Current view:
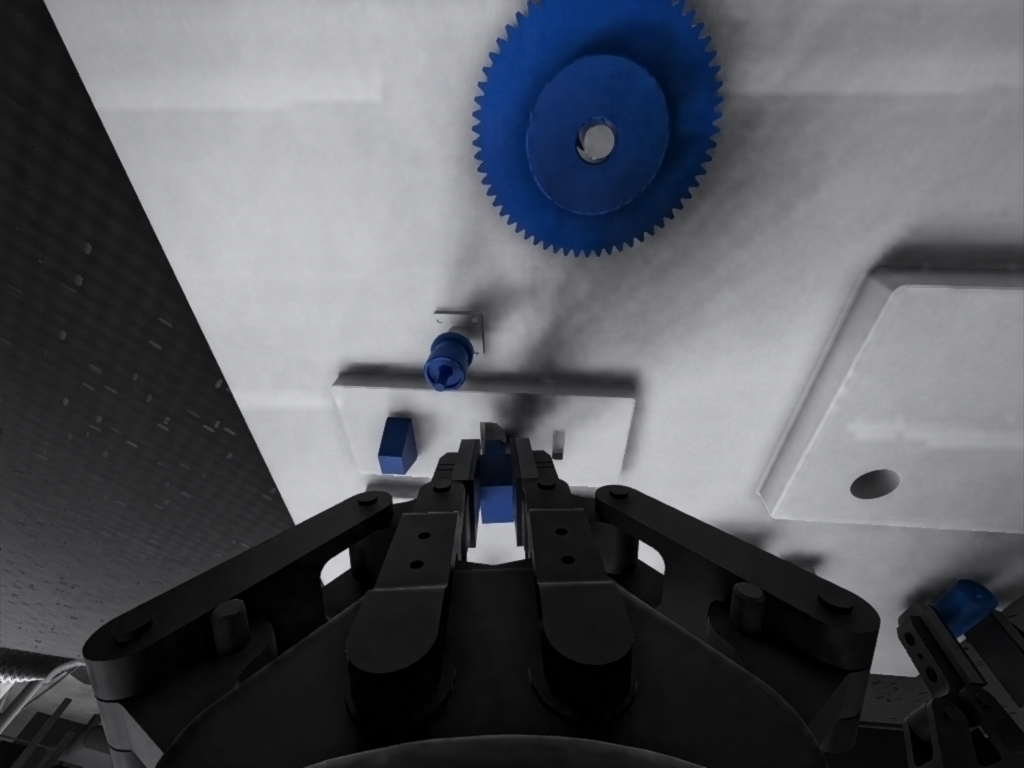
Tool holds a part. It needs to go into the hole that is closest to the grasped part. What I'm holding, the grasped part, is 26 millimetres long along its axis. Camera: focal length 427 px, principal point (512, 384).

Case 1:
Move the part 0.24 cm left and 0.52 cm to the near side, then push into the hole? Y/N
No. Tilt the part's back end 7° left, pivoting on its leading end. Then make that move, and slide it straight in.
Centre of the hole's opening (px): (492, 440)
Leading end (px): (496, 454)
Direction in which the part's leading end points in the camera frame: [-0.04, -0.59, 0.81]
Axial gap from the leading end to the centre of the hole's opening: 0.24 cm
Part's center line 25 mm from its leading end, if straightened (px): (488, 503)
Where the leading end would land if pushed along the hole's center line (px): (496, 450)
